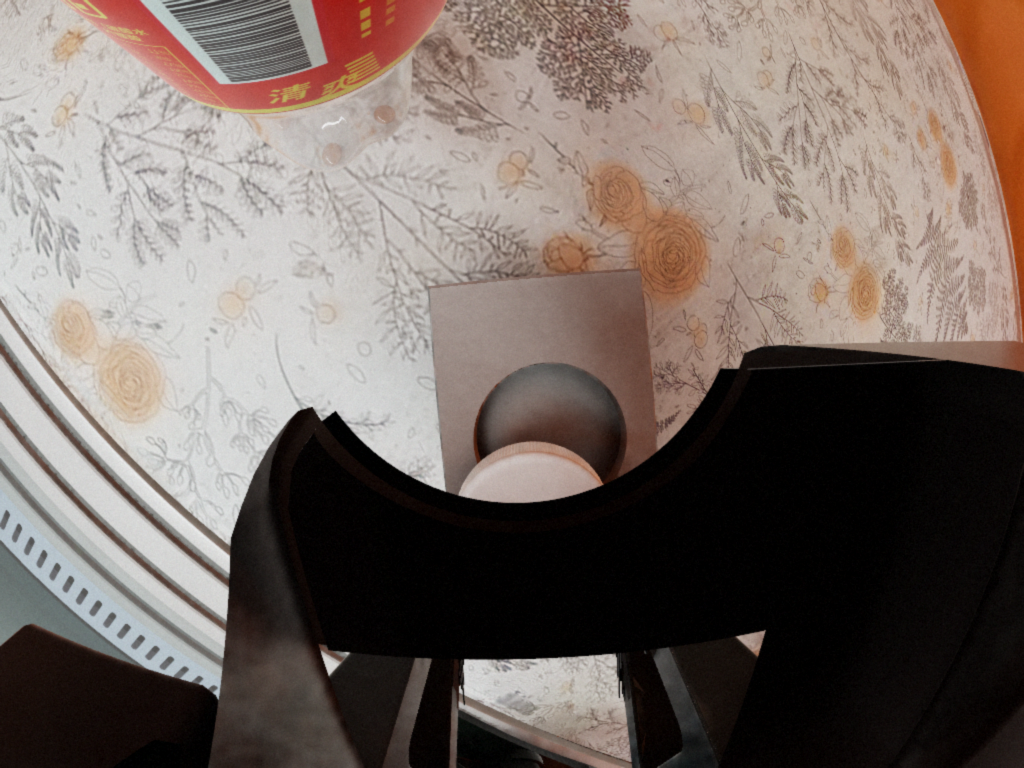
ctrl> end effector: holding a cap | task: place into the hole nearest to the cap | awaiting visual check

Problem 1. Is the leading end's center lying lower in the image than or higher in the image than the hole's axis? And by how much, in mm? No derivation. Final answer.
Lower, 18.9 mm
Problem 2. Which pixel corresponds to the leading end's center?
(532,517)
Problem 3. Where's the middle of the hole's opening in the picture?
(550,439)
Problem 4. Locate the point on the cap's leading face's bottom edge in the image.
(532,586)
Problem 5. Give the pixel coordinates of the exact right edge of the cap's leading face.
(609,516)
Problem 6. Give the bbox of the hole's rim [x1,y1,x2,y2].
[473, 362, 626, 514]
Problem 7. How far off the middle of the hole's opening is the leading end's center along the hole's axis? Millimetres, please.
Unclear from nearly end-on: roughly 3 to 18 mm. A look from the side would help.
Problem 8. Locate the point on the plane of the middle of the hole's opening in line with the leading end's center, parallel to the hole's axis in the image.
(532,507)
